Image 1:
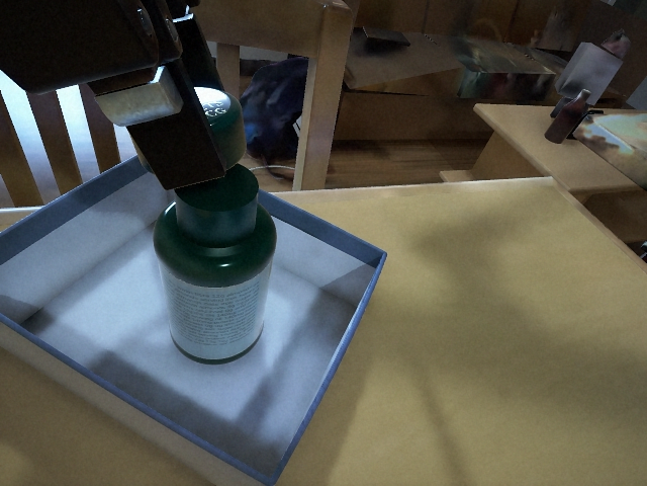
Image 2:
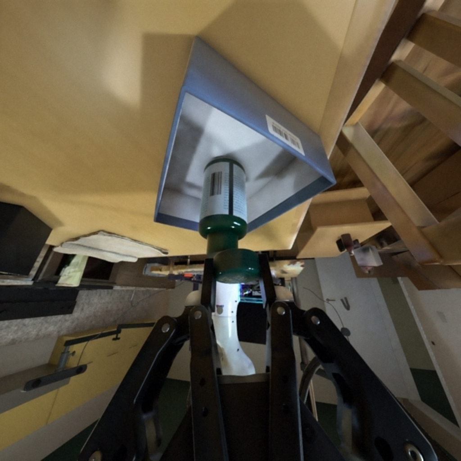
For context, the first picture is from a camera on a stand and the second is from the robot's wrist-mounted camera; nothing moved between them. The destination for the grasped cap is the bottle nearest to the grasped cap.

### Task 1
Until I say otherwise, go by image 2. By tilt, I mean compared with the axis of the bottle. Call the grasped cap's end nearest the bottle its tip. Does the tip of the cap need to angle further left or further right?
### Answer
Further right
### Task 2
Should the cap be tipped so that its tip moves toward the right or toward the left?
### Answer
Its tip should move toward the right.
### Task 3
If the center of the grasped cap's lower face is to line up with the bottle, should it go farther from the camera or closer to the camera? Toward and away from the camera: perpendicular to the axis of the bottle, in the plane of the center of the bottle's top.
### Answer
Farther
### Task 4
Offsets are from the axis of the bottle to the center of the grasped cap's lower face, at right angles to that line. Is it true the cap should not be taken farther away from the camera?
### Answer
No
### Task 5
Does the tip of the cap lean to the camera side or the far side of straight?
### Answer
It leans to the far side, by 10°.
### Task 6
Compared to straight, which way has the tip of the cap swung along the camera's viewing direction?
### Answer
Away from the camera
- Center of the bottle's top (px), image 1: (217, 183)
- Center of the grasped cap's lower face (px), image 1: (195, 151)
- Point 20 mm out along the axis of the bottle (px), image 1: (216, 136)
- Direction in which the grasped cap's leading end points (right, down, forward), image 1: [-0.01, 0.72, 0.70]
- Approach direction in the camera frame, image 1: [-0.20, 0.67, 0.71]
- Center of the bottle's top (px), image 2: (222, 256)
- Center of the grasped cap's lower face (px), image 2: (235, 258)
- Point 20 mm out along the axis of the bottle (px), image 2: (221, 277)
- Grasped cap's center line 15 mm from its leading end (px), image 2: (237, 274)
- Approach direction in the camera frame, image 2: [0.01, -0.92, 0.39]
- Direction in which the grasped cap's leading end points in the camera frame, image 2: [-0.05, -0.83, 0.55]
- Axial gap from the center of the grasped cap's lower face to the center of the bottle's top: 4.0 mm
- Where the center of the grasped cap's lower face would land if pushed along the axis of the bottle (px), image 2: (235, 253)
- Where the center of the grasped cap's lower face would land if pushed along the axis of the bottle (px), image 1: (195, 160)
